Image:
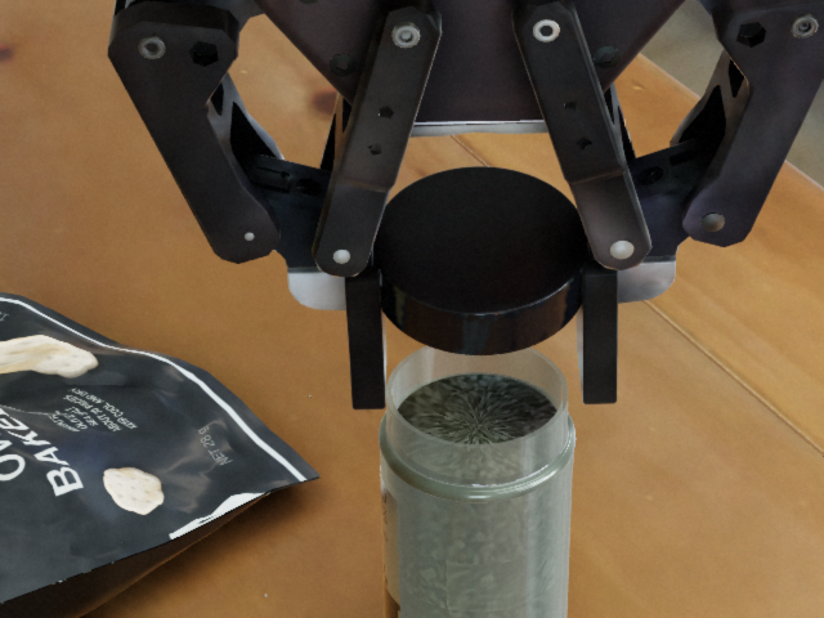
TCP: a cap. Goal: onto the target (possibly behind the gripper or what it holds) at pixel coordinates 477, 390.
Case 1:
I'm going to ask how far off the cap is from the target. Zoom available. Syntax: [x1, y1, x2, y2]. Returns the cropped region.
[230, 90, 720, 580]
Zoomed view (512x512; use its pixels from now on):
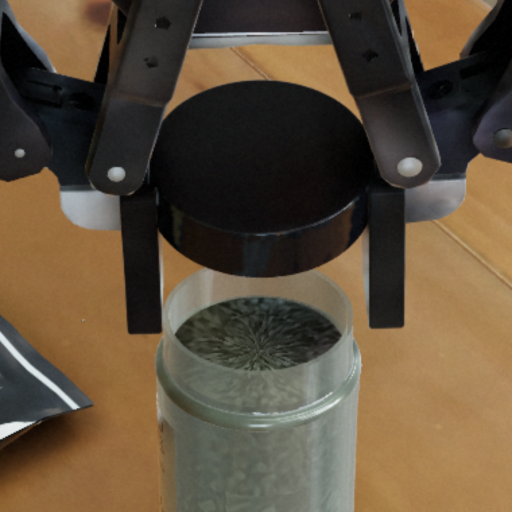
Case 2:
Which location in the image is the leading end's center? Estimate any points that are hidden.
[261, 198]
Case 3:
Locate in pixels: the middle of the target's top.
[258, 314]
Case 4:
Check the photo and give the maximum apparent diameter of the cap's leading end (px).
223 px
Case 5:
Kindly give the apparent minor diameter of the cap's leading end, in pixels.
156 px
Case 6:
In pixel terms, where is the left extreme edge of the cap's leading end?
[149, 197]
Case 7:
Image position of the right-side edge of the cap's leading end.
[372, 198]
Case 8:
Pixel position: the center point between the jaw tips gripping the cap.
[264, 306]
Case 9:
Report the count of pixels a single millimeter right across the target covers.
4.8
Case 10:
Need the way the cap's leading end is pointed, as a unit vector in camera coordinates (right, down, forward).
[0.02, 0.71, 0.71]
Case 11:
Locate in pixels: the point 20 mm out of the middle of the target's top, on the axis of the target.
[258, 237]
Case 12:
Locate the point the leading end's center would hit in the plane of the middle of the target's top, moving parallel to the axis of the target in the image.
[260, 334]
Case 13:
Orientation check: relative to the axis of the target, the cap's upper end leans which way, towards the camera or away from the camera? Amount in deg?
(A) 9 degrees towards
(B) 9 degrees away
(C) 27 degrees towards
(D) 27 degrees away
A
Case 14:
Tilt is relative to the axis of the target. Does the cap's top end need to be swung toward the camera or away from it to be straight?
The top end needs to be swung away from the camera.
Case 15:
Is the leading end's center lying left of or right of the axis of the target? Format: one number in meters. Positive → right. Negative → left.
0.0004
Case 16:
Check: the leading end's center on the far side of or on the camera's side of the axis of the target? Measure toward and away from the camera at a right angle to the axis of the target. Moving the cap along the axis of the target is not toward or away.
Camera's side
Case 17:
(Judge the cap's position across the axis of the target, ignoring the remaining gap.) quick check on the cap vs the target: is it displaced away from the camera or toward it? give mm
toward the camera, 6.9 mm
